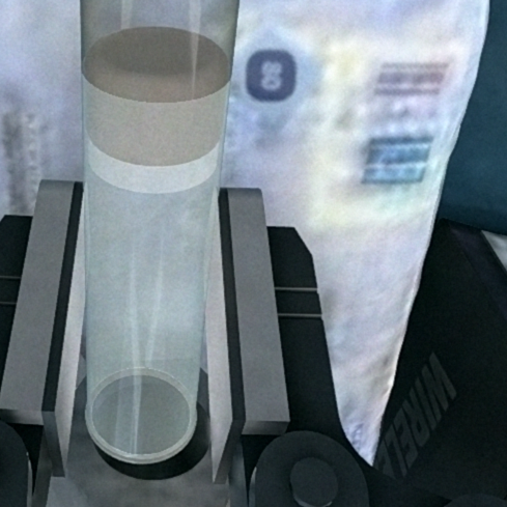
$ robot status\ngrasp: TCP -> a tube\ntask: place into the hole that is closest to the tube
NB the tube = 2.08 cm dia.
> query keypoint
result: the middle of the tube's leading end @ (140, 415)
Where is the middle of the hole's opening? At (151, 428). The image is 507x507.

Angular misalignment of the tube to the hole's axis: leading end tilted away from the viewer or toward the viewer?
Away
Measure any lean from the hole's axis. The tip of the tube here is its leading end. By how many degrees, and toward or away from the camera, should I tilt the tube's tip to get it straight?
4 degrees, toward the camera.
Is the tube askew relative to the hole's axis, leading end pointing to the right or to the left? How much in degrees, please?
Left, 1 deg
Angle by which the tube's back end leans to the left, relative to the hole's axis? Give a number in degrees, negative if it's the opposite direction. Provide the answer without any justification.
-1
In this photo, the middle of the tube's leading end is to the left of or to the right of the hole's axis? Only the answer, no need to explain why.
Left
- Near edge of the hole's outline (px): (150, 480)
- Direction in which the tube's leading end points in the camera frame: [-0.03, 0.83, 0.55]
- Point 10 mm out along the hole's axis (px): (152, 390)
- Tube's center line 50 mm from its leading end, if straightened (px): (144, 186)
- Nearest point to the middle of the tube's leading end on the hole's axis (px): (151, 415)
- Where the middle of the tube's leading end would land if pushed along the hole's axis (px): (140, 427)
